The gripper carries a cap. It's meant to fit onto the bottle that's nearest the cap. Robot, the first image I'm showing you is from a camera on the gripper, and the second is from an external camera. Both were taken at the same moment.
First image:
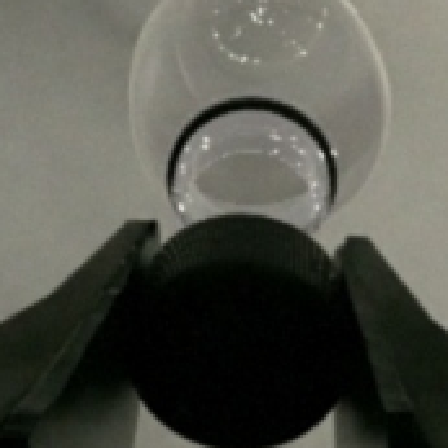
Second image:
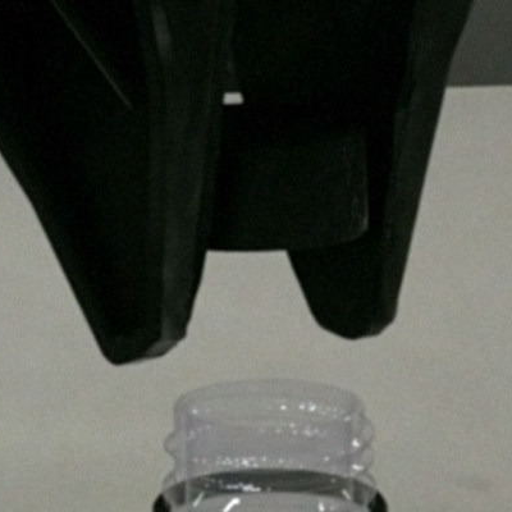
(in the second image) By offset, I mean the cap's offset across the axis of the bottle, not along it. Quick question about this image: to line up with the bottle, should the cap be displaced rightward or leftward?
It should be displaced rightward.

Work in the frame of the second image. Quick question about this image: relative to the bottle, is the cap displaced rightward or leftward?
It's displaced leftward.

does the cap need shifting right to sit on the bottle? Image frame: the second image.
yes

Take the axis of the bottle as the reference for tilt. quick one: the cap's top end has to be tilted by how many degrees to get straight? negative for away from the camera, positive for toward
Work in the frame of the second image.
+2°

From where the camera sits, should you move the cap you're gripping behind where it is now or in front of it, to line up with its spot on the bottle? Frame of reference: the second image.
In front

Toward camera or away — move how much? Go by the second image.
3 mm toward the camera.

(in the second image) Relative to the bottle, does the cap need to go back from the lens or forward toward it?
Forward toward the lens, 3 mm.
